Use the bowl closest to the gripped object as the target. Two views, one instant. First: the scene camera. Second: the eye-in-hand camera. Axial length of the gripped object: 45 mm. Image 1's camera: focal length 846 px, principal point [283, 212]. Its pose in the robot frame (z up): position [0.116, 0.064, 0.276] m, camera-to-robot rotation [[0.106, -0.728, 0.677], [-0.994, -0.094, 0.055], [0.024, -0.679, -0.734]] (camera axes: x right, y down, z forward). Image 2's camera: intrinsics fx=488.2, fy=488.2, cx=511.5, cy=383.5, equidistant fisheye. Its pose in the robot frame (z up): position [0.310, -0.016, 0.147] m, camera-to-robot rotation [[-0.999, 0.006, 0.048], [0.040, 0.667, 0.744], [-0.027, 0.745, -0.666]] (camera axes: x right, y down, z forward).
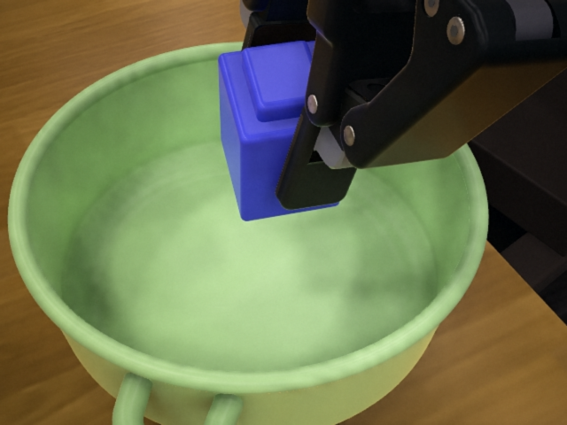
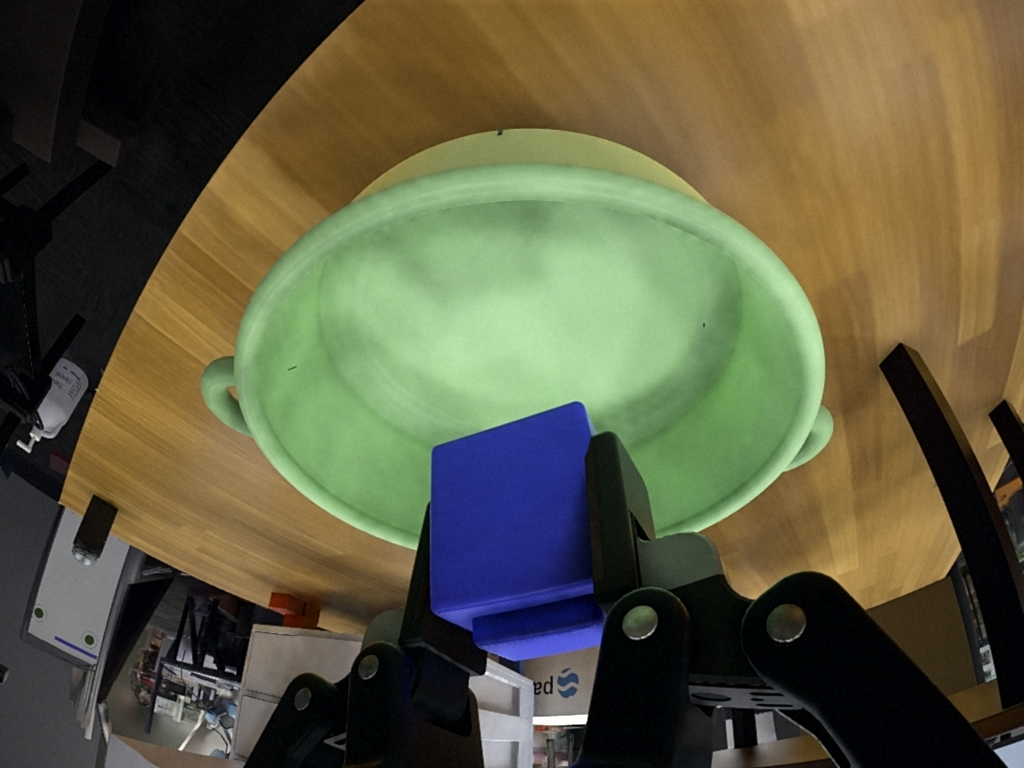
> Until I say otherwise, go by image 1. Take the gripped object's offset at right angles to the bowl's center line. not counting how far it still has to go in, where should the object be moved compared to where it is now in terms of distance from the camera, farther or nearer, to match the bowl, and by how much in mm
farther, 1 mm
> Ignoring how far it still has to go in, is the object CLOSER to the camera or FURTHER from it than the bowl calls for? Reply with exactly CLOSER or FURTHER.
CLOSER
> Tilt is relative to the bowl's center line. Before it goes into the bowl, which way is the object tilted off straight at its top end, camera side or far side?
Camera side
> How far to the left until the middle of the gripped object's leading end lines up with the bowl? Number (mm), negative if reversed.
9
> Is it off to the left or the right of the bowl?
right
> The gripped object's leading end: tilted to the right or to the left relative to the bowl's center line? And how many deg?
left, 1 deg
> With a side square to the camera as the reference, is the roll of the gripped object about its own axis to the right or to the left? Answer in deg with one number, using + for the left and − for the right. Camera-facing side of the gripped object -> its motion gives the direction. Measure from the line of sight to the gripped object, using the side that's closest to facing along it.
-15
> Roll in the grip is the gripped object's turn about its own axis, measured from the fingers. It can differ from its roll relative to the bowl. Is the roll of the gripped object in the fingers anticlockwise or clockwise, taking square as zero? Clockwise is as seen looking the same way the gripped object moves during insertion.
clockwise
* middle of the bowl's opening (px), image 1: [250, 179]
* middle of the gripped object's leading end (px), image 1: [278, 172]
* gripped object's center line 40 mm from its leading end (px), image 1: [283, 85]
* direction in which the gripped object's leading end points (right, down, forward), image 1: [-0.04, 0.59, 0.81]
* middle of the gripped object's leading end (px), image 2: [527, 458]
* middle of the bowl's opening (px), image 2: [528, 463]
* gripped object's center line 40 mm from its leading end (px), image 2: [547, 620]
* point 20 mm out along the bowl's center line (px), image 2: [527, 533]
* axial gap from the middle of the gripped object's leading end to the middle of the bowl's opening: 4 mm
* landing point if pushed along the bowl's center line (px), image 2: [527, 442]
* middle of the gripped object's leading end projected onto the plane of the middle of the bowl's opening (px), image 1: [278, 182]
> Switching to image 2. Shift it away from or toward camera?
Away
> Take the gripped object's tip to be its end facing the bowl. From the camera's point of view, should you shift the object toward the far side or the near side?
The far side
